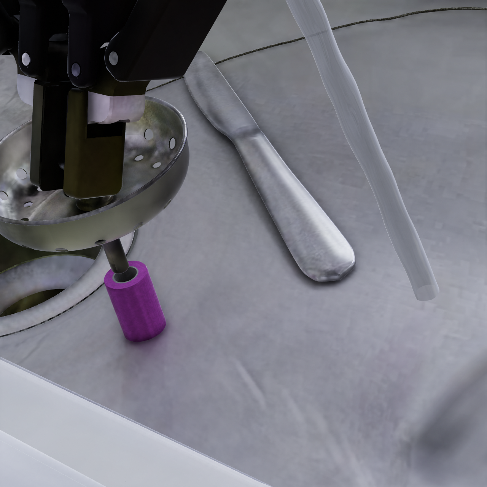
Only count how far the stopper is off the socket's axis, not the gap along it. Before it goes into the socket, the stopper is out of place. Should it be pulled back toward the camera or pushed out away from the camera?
Pushed out

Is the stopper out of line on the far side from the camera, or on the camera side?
On the camera side, 4.1 mm.

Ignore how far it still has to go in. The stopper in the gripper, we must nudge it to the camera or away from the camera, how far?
Away from the camera, 4.1 mm.
